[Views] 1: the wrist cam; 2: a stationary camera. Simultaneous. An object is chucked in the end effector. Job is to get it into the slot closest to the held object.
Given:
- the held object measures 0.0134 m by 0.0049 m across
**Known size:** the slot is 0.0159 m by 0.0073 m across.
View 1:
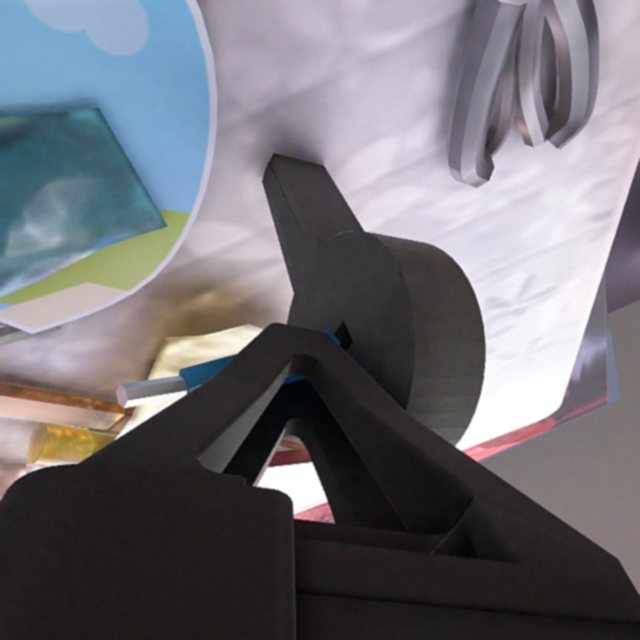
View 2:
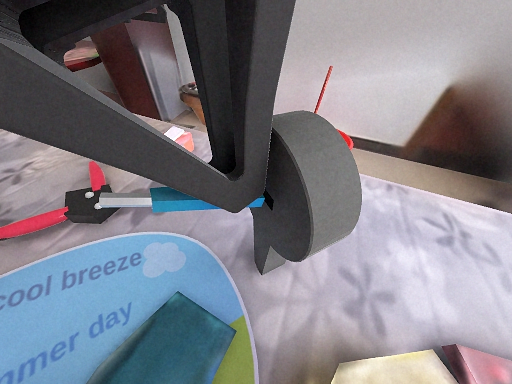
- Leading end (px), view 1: [327, 352]
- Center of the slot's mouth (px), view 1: [334, 350]
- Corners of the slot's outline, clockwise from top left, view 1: [343, 319], [353, 341], [326, 380], [318, 358]
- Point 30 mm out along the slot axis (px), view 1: [222, 344]
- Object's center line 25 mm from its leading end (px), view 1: [244, 372]
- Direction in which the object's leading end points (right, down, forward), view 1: [0.74, -0.13, 0.67]
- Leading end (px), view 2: [256, 191]
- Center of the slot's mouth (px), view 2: [263, 193]
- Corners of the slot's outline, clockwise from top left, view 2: [256, 176], [273, 200], [272, 211], [255, 188]
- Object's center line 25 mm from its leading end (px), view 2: [197, 196]
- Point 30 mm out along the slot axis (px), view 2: [195, 217]
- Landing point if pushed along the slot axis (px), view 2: [263, 189]
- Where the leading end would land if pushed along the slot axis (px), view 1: [338, 353]
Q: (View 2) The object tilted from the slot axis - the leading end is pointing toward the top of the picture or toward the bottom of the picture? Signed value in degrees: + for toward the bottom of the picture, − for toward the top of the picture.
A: 13
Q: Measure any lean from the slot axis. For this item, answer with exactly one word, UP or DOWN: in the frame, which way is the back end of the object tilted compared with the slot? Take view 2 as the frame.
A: UP
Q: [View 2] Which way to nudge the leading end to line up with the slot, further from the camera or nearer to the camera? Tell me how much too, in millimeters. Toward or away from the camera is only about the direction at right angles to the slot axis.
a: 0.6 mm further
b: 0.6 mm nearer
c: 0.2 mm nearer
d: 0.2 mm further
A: a
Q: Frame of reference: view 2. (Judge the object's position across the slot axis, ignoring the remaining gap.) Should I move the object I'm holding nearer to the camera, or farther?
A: I should move it farther.
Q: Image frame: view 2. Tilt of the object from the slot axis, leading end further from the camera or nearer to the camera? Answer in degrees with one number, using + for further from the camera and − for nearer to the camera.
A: 12
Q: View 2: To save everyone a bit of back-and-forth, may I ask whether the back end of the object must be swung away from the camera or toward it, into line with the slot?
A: Away
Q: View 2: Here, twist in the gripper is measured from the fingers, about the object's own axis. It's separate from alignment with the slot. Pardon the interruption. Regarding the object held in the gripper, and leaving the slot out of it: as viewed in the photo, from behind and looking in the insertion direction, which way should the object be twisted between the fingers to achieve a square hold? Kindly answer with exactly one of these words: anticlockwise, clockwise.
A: anticlockwise
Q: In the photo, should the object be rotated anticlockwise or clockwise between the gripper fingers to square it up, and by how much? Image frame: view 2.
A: It should be rotated 13° anticlockwise between the fingers.
